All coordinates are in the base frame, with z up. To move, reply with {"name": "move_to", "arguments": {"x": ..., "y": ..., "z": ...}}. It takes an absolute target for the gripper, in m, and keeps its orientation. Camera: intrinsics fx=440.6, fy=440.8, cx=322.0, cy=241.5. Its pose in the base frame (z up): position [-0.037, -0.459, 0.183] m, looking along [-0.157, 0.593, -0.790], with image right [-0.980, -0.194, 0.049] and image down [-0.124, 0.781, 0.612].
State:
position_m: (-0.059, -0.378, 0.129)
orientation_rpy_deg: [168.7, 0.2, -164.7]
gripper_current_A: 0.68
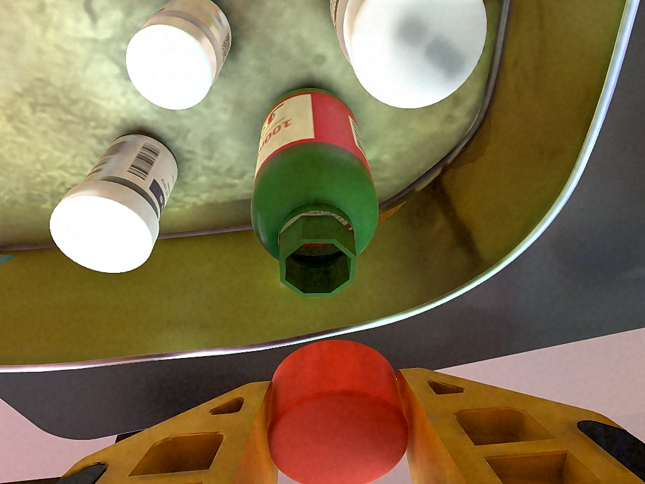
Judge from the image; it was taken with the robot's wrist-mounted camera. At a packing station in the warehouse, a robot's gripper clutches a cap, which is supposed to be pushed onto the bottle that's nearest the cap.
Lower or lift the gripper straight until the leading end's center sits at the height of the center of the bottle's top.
{"name": "move_to", "arguments": {"x": -0.059, "y": -0.378, "z": 0.095}}

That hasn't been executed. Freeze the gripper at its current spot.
{"name": "move_to", "arguments": {"x": -0.059, "y": -0.378, "z": 0.129}}
